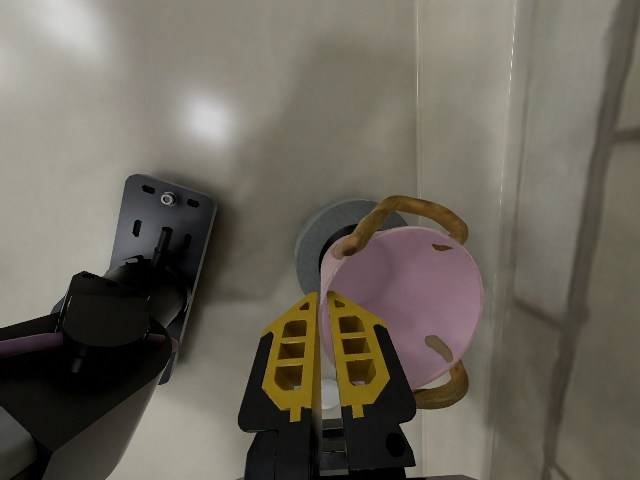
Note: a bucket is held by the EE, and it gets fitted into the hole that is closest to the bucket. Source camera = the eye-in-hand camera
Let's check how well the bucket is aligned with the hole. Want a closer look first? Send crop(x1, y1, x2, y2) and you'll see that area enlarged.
crop(250, 180, 450, 380)
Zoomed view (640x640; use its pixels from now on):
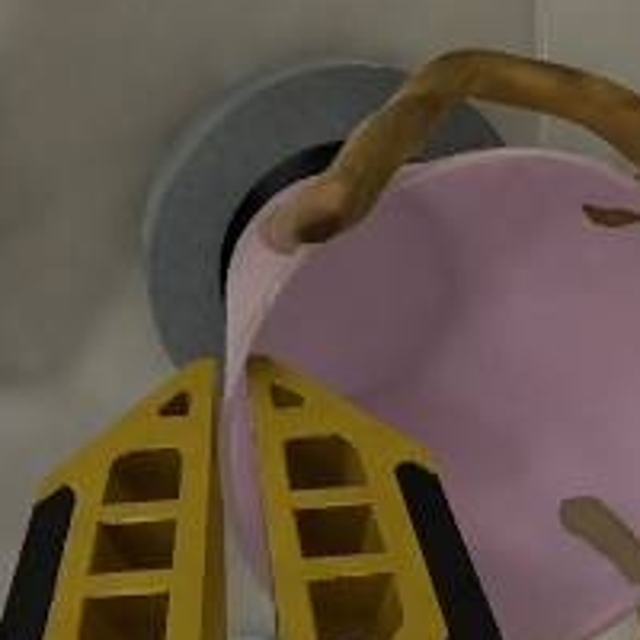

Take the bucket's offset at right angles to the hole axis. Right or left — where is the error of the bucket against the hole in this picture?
Left

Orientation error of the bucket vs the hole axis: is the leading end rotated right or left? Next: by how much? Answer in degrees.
0.8° left

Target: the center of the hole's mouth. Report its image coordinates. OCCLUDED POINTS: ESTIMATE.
(346,266)

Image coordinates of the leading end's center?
(341,287)

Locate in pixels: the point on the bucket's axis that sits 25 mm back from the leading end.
(370,313)

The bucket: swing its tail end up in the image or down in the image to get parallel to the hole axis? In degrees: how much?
4.8° down

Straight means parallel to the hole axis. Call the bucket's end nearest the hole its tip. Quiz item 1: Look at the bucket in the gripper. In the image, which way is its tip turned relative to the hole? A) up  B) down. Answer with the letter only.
B

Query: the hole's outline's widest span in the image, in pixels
257

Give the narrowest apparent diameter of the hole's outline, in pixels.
233

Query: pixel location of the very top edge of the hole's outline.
(351,139)

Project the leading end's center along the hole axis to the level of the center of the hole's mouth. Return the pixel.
(336,280)

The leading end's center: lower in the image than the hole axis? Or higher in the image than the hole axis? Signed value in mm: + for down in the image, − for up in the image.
4.2

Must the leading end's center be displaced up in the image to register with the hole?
Yes

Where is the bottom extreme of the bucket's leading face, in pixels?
(340,398)
